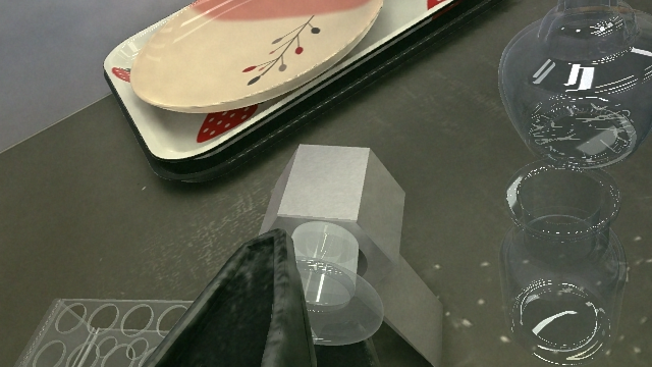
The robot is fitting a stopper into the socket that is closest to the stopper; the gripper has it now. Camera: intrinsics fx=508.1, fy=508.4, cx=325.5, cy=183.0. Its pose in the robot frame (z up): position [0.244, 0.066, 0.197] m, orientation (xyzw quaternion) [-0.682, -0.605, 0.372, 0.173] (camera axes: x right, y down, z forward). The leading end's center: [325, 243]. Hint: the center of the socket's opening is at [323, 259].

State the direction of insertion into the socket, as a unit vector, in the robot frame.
[-0.98, 0.18, 0.00]

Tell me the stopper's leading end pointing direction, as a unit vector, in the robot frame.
[-0.98, 0.18, -0.02]

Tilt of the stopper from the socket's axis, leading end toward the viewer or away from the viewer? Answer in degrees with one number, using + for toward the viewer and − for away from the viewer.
-1

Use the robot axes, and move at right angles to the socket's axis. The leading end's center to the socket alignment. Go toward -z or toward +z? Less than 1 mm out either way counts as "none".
-z

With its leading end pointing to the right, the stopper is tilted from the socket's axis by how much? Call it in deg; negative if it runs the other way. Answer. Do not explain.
1

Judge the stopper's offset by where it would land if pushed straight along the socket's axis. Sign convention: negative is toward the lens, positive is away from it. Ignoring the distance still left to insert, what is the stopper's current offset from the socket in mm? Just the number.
-10.1

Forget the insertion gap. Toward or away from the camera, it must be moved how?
Away from the camera
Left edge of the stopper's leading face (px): [291, 235]
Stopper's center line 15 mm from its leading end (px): [314, 286]
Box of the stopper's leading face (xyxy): [291, 221, 359, 264]
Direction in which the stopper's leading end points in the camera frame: [0.19, -0.71, 0.68]
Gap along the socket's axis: 1.0 mm
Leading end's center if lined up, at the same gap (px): [322, 262]
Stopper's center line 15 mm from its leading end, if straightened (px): [315, 287]
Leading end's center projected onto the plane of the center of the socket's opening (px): [325, 240]
